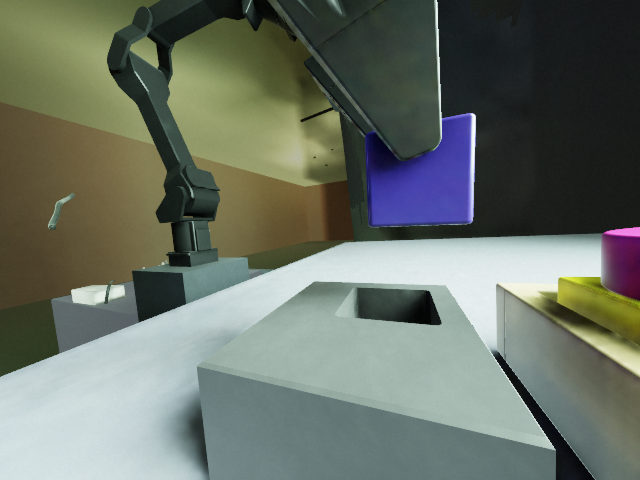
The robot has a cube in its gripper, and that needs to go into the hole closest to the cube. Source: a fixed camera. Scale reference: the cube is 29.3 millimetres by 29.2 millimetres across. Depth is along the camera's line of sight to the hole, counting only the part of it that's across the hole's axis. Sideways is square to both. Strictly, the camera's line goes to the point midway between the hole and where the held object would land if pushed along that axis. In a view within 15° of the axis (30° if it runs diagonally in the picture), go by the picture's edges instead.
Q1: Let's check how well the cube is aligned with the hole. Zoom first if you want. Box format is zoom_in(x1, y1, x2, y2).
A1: zoom_in(270, 90, 570, 390)
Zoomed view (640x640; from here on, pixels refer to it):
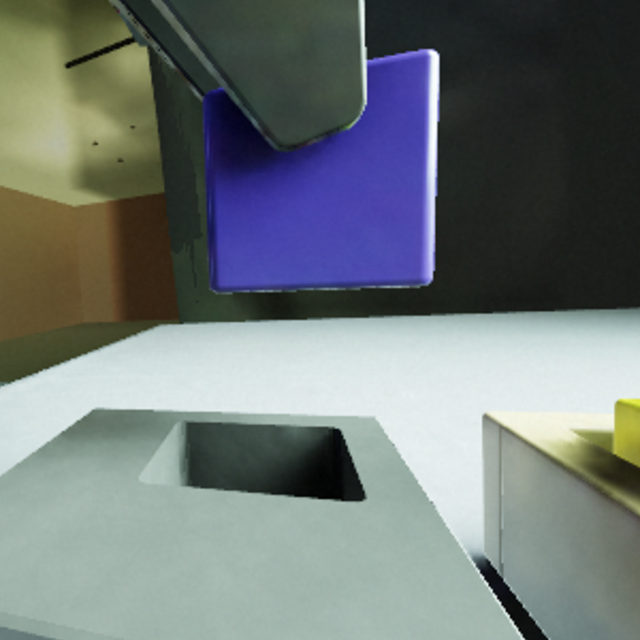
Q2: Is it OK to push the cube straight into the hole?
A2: No. Swing the cube's tail end 3° further from the camera, pivoting on its leading end. Shift the cube 10.3 mm to the left and 8.8 mm nearer to the camera. Then guide it straight in.
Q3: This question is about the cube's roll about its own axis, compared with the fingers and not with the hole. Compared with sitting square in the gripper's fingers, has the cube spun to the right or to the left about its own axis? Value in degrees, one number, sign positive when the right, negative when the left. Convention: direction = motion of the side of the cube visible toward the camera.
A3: -2
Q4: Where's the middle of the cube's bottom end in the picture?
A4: [308, 283]
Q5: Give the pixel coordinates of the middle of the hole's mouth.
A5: [249, 451]
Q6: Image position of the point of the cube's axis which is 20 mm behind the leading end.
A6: [307, 160]
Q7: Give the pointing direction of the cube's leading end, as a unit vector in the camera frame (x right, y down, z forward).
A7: [0.07, 0.99, 0.13]
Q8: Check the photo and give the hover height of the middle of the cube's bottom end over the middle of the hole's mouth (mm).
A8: 26.7 mm
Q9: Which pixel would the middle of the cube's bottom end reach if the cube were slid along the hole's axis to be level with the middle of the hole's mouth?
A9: [313, 436]
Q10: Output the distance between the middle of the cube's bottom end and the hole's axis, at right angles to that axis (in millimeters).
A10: 13.6 mm
